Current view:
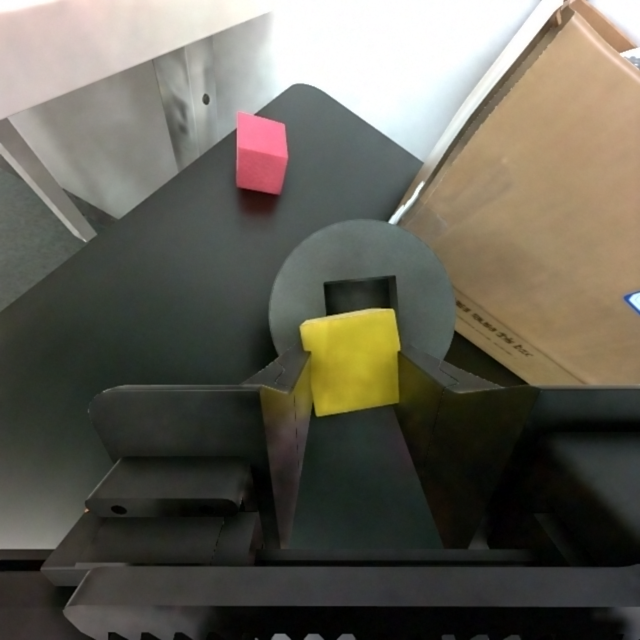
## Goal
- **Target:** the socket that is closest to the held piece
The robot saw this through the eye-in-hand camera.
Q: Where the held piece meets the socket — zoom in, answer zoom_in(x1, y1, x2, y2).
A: zoom_in(230, 210, 490, 470)
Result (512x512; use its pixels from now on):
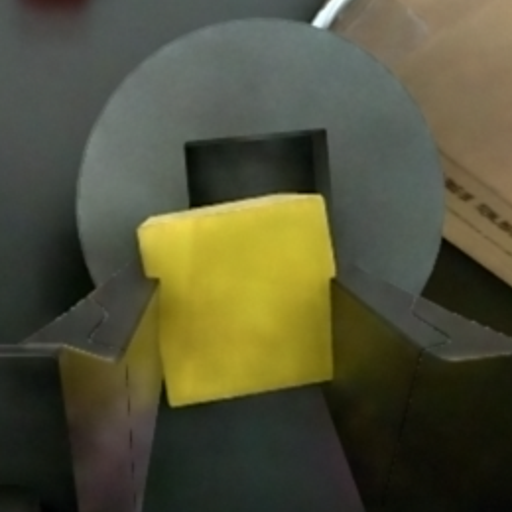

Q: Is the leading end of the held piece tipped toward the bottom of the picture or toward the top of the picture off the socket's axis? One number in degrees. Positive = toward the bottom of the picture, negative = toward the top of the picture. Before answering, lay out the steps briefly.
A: Leading end at x=226, y=270
30 mm back along its center line: x=240, y=297
If it were straight, that would be at x=242, y=294
The difference has a component of 2.8 px toward the bottom of the picture
At about 5.05 px/mm, that's 2.8 / 5.05 = 0.6 mm
Its back end leans asin(0.6 / 30) = 1° that way, so its leading end points toward the top of the picture
Answer: -1

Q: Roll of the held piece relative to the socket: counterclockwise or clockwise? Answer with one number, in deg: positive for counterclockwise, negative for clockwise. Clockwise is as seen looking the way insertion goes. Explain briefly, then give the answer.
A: Across its leading end, its midline runs from x=160, y=282 to x=292, y=259
Matched to the socket, that would run from x=159, y=277 to x=293, y=264
So it's rolled about 5° counterclockwise
Answer: +5

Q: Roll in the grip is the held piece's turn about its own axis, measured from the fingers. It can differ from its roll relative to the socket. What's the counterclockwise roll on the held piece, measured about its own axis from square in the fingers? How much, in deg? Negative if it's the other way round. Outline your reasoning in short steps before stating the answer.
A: Across its leading end, its midline runs from x=160, y=282 to x=292, y=259
Square in the fingers, that would run from x=159, y=270 to x=293, y=270
So it's rolled about 10° counterclockwise
Answer: +10

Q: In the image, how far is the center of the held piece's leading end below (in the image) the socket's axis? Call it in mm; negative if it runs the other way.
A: +17.1

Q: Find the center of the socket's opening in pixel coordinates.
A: x=261, y=205

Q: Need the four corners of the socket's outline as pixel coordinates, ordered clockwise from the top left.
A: x=183, y=141, x=326, y=127, x=338, y=268, x=196, y=281

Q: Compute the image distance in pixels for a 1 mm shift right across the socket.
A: 3.8

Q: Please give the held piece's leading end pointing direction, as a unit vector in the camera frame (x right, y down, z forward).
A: [0.01, -0.06, 1.00]

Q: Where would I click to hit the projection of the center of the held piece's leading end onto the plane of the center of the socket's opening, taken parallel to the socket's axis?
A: x=225, y=270
